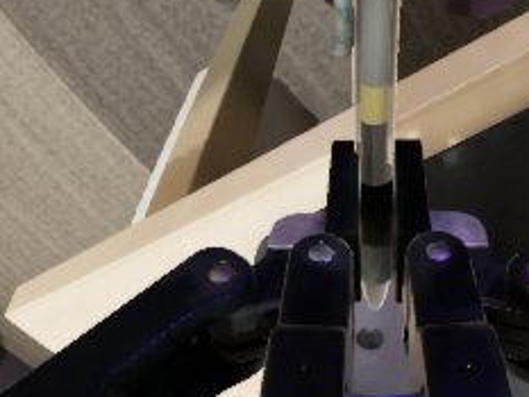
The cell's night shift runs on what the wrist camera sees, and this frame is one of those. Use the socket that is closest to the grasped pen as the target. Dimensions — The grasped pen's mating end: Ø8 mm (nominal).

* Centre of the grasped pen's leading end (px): (375, 305)
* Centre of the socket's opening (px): (369, 338)
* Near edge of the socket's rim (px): (370, 350)
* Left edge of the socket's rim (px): (355, 338)
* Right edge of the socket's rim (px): (384, 338)
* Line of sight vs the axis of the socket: 33 degrees
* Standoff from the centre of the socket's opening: 22.1 mm
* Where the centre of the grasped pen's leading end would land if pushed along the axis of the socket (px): (376, 343)

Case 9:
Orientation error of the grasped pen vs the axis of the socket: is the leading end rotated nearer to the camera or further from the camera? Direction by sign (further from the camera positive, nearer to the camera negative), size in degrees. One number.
0

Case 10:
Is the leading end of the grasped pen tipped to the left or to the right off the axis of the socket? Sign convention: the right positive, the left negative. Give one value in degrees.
-1
